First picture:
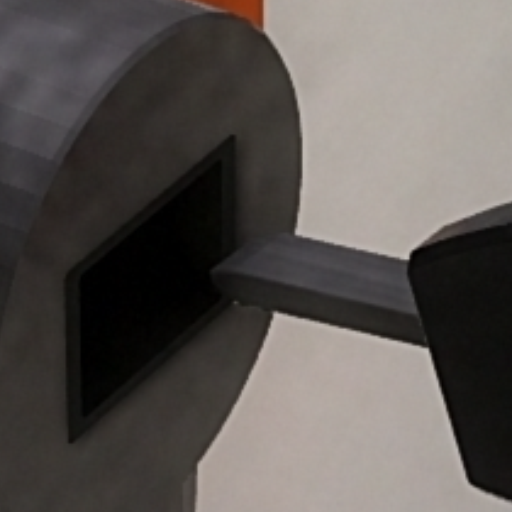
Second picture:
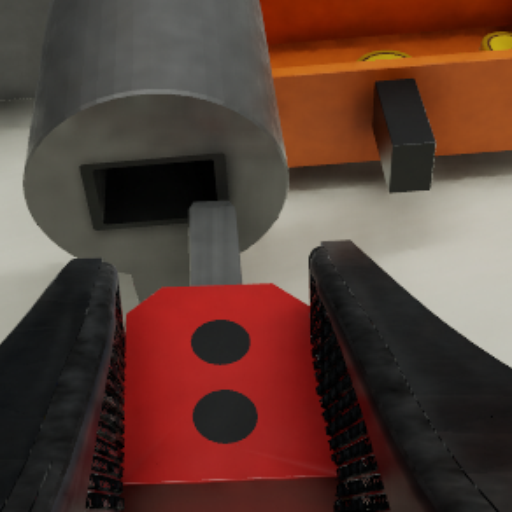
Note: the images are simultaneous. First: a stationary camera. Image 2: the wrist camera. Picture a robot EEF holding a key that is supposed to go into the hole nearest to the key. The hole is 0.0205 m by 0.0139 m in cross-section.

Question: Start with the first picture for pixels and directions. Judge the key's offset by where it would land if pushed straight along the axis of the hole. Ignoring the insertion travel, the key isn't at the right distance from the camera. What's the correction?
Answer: Bring it closer to the camera.

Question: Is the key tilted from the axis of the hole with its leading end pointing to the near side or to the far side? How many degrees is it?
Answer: 5° to the far side

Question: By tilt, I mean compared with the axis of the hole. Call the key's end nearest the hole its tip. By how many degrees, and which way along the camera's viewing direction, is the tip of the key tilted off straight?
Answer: 5° away from the camera

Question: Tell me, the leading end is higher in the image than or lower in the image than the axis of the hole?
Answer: higher

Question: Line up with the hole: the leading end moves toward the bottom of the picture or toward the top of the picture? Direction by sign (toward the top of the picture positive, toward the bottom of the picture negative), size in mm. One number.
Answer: -4.2

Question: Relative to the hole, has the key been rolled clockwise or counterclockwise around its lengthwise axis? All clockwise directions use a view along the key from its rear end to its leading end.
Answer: clockwise

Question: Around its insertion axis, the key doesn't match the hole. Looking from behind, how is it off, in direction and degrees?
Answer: Clockwise by 3°

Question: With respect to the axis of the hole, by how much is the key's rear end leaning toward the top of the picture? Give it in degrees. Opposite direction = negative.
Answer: +6

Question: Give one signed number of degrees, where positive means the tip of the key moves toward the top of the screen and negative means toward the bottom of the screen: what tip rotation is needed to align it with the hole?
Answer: 6

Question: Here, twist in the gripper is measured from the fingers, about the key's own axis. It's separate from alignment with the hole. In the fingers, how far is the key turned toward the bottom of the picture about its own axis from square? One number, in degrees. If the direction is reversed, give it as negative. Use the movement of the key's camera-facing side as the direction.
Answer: -2
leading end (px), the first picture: [230, 260]
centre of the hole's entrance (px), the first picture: [152, 287]
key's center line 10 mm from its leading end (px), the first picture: [332, 284]
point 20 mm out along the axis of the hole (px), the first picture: [362, 366]
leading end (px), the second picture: [211, 203]
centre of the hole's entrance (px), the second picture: [157, 193]
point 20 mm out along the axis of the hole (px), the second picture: [158, 286]
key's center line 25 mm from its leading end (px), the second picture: [217, 308]
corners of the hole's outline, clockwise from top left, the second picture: [91, 169], [213, 159], [218, 215], [103, 224]
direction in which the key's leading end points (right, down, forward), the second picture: [-0.03, -0.53, 0.85]
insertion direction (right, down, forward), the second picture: [-0.04, -0.64, 0.77]
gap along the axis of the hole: 1.5 mm
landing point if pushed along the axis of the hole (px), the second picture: [210, 196]
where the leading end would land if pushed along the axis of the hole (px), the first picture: [214, 255]

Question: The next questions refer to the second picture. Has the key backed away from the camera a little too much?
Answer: Yes
